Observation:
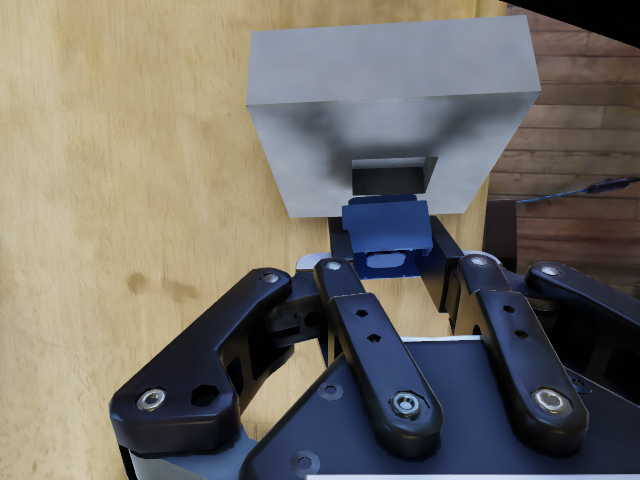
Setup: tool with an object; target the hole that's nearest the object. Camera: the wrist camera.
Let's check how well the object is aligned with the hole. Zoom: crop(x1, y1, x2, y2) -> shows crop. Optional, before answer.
crop(270, 110, 490, 330)
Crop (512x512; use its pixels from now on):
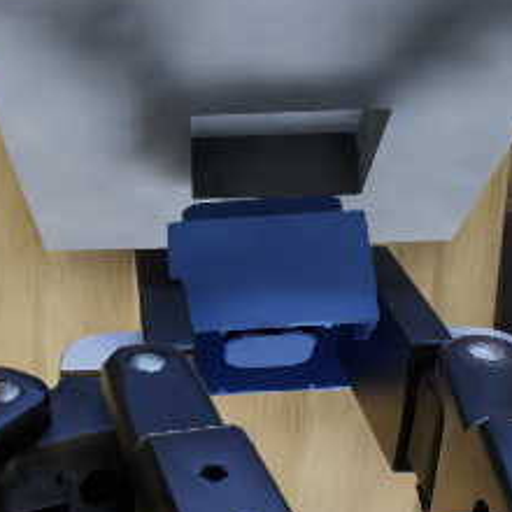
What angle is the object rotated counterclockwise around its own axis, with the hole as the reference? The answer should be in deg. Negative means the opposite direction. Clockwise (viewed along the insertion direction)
0.7
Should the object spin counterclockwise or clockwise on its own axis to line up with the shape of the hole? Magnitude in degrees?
Clockwise, 0.7°
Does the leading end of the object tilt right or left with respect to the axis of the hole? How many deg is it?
Left, 2.6°
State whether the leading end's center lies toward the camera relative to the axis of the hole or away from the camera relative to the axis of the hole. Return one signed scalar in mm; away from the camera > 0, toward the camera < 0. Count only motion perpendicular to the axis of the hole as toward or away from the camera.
0
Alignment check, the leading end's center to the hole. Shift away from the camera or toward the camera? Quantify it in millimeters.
0 mm
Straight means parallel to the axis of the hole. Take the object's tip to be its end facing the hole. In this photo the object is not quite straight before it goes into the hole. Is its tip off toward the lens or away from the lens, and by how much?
Away from the lens, 5.6°
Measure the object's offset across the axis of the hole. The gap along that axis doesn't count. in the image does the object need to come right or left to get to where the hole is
right
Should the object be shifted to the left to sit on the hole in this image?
No
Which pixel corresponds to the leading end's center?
(258,235)
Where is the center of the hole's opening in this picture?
(282,158)
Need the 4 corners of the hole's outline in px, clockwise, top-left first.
(190,116), (392,108), (360,194), (191,199)
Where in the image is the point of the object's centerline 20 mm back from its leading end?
(268,340)
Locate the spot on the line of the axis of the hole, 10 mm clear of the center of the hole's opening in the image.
(285,209)
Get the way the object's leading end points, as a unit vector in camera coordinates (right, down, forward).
[-0.02, -0.91, 0.42]
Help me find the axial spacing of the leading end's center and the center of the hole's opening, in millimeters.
15 mm
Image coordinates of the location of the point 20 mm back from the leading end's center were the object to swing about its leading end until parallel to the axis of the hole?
(263,345)
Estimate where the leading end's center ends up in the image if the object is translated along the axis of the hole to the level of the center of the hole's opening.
(254,160)
